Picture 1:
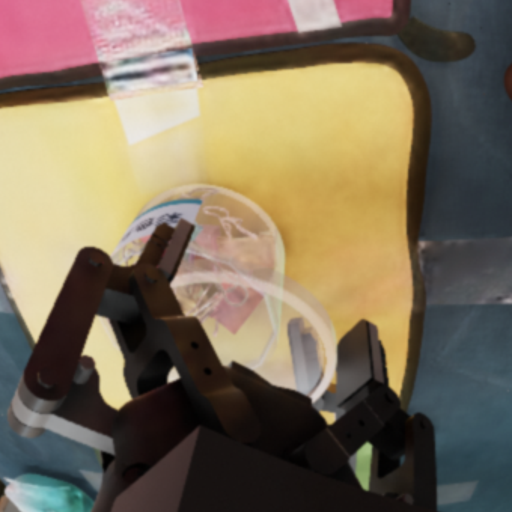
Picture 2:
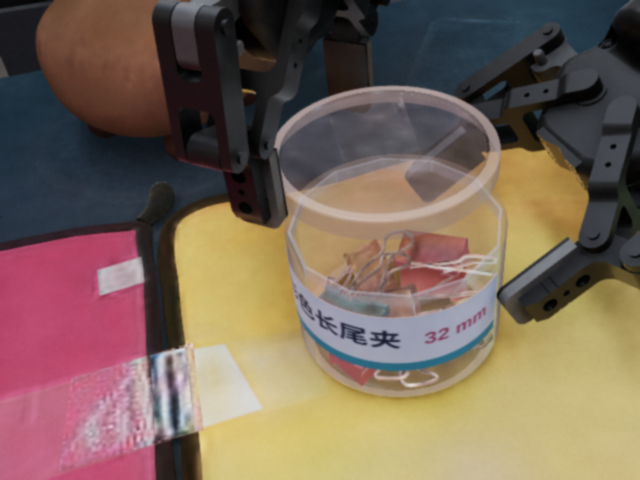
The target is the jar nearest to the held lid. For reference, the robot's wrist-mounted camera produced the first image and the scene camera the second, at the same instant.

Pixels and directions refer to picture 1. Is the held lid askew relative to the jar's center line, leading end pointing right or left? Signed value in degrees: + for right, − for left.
0
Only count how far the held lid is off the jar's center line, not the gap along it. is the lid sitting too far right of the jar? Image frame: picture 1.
yes
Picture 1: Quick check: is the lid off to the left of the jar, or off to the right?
It's off to the right.
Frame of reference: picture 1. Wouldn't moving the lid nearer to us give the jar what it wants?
No
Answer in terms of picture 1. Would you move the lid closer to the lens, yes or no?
No
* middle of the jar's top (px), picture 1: (183, 324)
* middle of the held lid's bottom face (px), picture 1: (227, 345)
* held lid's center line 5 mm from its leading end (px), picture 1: (226, 353)
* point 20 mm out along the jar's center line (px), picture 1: (173, 352)
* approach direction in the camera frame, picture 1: [0.18, -0.44, 0.88]
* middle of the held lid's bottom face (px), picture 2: (383, 163)
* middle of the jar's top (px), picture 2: (394, 220)
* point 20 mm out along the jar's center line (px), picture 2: (392, 183)
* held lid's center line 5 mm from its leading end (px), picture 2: (383, 154)
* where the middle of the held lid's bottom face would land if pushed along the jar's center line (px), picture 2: (384, 186)
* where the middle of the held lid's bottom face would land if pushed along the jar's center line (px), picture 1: (231, 327)
